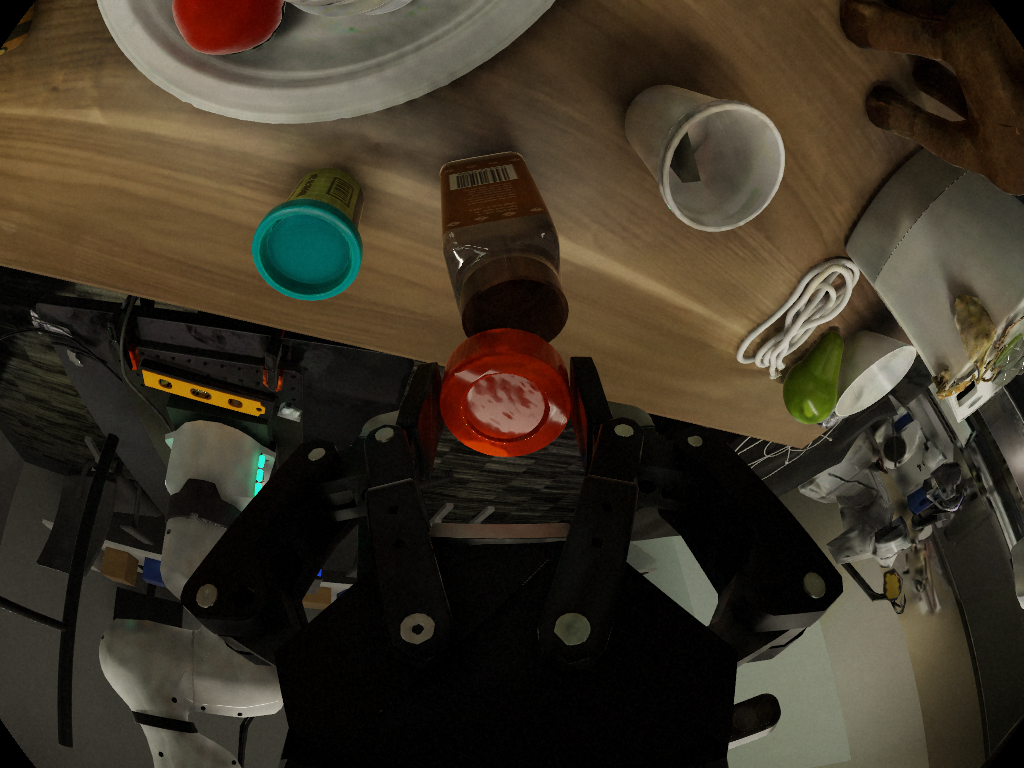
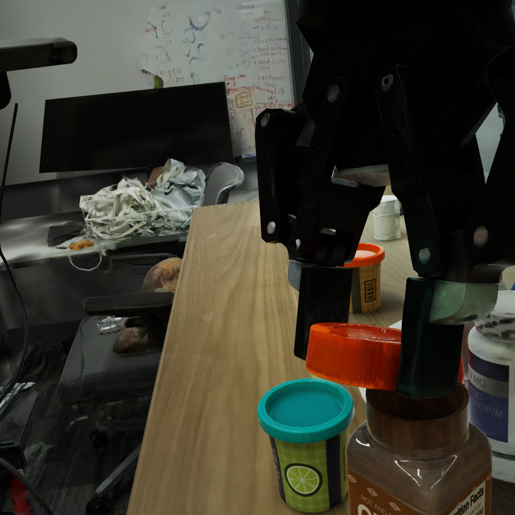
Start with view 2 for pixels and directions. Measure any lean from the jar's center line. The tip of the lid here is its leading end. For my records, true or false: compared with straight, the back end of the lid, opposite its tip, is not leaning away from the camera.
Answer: False
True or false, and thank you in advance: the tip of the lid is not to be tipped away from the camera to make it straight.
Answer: False
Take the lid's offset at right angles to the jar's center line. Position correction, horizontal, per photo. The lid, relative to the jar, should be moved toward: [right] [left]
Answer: Right
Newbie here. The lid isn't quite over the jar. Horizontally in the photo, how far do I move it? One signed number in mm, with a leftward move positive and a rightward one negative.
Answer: -17.3 mm
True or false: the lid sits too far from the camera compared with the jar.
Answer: False
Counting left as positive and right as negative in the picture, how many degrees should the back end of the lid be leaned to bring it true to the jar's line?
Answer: 8°
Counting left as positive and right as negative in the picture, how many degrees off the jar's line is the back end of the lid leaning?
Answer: -8°
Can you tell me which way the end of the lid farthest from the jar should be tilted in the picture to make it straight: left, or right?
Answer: Left
